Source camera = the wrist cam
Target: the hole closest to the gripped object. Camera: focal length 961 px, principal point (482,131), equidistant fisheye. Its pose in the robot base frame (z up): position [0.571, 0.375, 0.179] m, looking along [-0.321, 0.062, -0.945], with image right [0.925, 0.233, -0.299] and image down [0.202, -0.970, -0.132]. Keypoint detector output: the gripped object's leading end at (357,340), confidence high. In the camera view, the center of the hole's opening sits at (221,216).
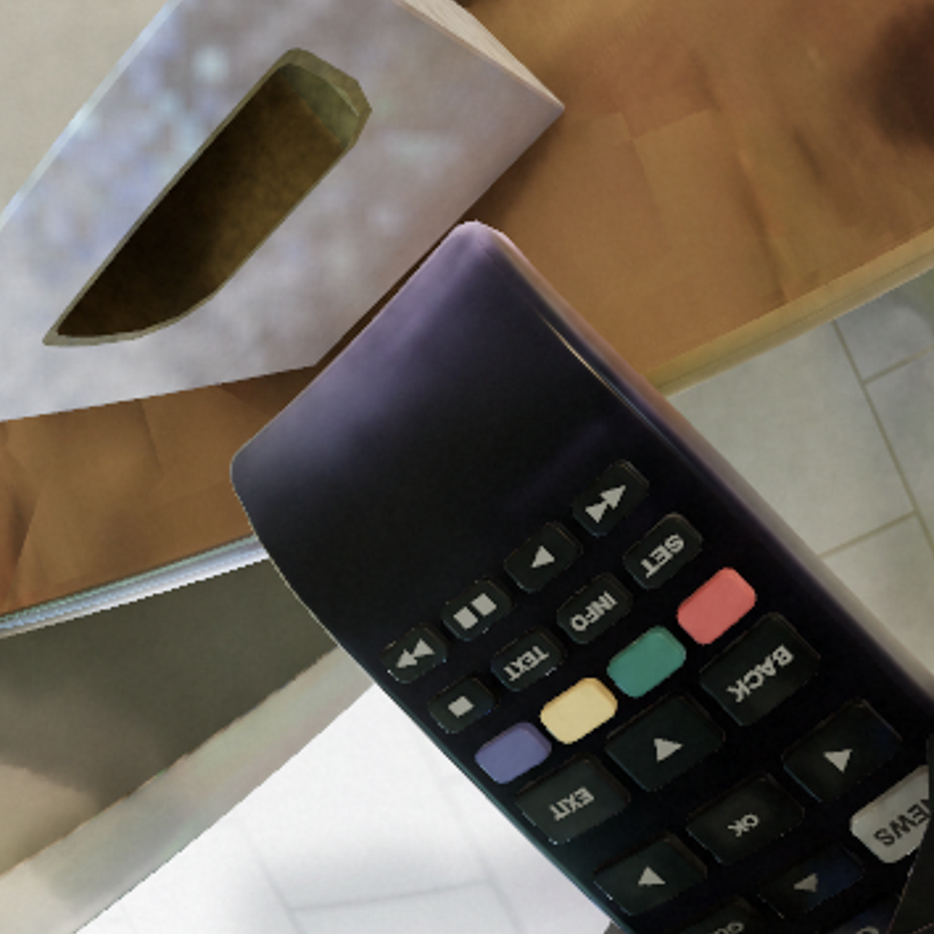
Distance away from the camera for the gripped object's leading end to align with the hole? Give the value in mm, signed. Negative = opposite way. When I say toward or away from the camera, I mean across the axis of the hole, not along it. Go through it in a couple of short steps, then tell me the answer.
Leading end at (357,340), hole at (221,216)
Gap along the axis ≈ 22.1 mm
Pushed straight in, it lands at (247,205)
Its miss has a component of 6.8 px away from the camera
Scale that way ≈ 3.3 px/mm
Offset = 6.8 / 3.3 = 2.1 mm
Answer: -2.1
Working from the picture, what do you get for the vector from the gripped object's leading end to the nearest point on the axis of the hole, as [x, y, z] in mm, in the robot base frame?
[-1.3, -2.0, 3.2]
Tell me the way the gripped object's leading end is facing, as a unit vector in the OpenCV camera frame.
[-0.66, -0.69, 0.30]
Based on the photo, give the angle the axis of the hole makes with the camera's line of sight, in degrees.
66°
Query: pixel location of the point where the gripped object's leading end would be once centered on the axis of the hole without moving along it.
(332,355)
